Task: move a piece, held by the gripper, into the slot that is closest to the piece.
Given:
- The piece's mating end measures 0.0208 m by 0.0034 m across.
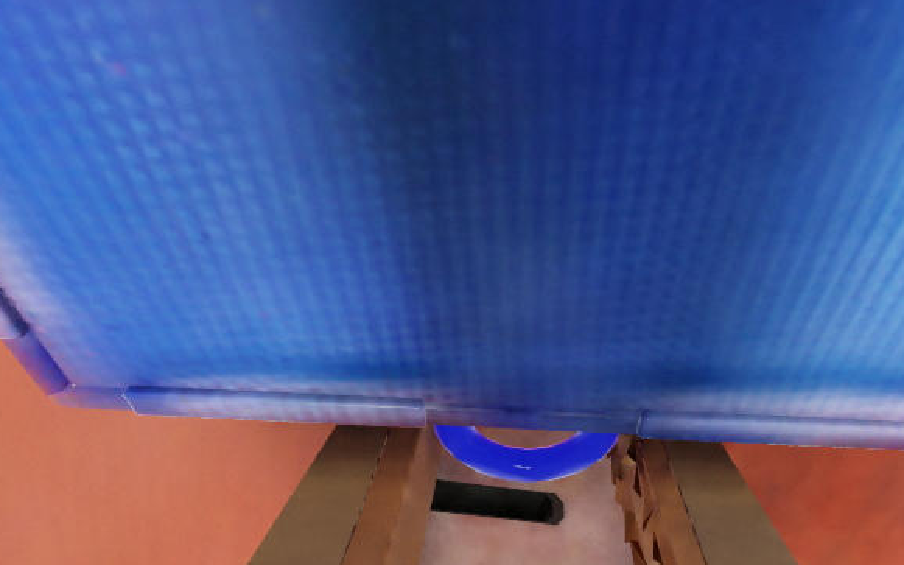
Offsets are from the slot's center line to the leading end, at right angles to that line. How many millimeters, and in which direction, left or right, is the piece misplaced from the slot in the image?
4.7 mm, right
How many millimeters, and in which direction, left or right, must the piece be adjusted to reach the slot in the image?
4.7 mm, left
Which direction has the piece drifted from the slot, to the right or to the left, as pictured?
It has drifted to the right.
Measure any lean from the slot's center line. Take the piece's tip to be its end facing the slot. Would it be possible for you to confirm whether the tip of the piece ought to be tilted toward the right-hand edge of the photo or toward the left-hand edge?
It ought to be tilted toward the left-hand edge.
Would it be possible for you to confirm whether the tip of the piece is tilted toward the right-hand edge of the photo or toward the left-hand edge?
It is tilted toward the right-hand edge.
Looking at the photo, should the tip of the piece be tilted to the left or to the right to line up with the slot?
To the left.
